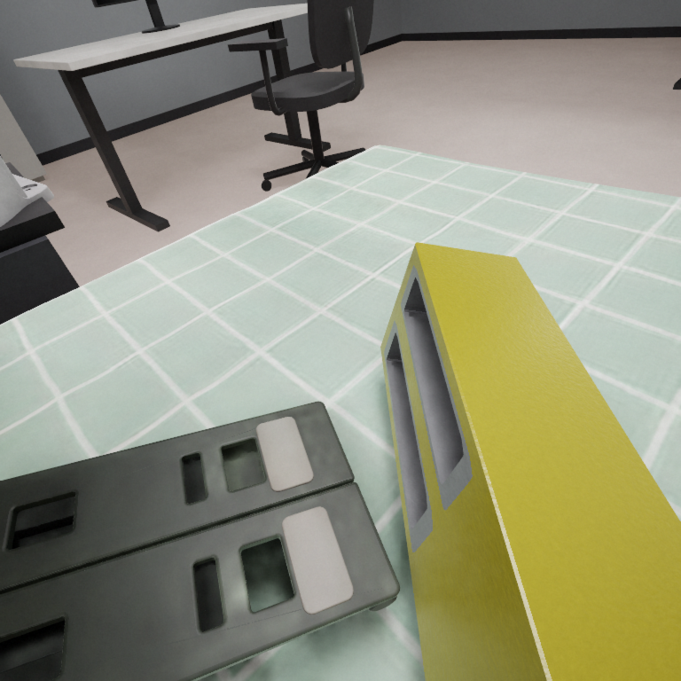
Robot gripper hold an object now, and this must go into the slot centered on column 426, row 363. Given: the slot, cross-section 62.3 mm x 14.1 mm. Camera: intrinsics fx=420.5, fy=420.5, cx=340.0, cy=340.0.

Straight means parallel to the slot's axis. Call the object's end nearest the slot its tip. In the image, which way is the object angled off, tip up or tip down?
Tip up
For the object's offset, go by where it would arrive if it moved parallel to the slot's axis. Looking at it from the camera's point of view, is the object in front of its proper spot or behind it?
behind
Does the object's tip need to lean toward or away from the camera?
It needs to lean toward the camera.
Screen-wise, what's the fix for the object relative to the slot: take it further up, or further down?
Take it further up on the screen.
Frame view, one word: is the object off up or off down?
down
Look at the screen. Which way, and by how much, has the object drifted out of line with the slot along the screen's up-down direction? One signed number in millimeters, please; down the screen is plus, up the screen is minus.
+35.1 mm
